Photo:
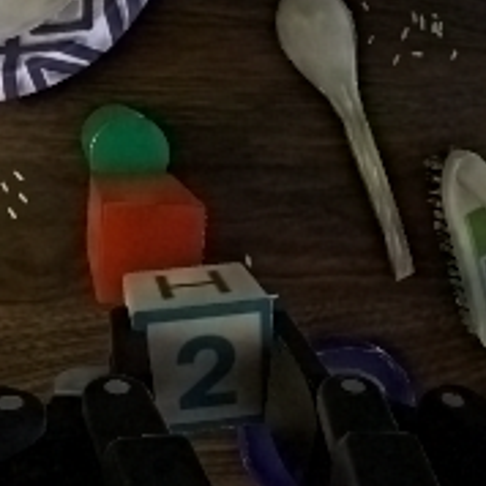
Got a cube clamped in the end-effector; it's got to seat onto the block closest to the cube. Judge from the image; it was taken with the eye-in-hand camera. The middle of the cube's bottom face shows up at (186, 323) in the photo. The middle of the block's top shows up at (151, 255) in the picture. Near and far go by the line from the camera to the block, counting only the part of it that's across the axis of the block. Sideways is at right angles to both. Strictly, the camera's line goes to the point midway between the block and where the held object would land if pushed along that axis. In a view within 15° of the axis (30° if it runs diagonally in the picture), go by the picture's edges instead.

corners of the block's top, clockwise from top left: (101, 201), (208, 205), (199, 306), (96, 304)
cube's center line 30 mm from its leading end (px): (205, 370)
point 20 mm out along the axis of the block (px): (162, 276)
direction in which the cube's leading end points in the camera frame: [-0.02, -0.28, 0.96]

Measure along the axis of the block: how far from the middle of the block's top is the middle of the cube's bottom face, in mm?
Hard to tell from this far: about 4 to 25 mm. A closer look would settle it.
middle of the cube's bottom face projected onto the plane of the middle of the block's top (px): (172, 296)

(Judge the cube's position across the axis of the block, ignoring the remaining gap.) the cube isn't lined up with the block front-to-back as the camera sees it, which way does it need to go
forward, toward the camera

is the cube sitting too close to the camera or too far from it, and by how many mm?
too far from the camera, 14 mm

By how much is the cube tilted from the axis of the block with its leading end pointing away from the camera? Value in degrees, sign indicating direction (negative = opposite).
1.7

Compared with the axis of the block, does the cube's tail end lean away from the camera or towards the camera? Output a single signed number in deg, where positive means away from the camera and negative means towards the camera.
-1.7

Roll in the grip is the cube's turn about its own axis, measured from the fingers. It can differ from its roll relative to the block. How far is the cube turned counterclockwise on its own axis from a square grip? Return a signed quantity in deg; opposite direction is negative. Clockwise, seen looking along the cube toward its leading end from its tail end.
7.5

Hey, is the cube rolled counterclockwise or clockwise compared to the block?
counterclockwise

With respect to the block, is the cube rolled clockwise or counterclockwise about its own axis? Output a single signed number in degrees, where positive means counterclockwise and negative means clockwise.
8.2

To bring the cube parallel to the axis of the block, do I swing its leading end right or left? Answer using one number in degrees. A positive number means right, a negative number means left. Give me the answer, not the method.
-1.5
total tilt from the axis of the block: 2.2 deg
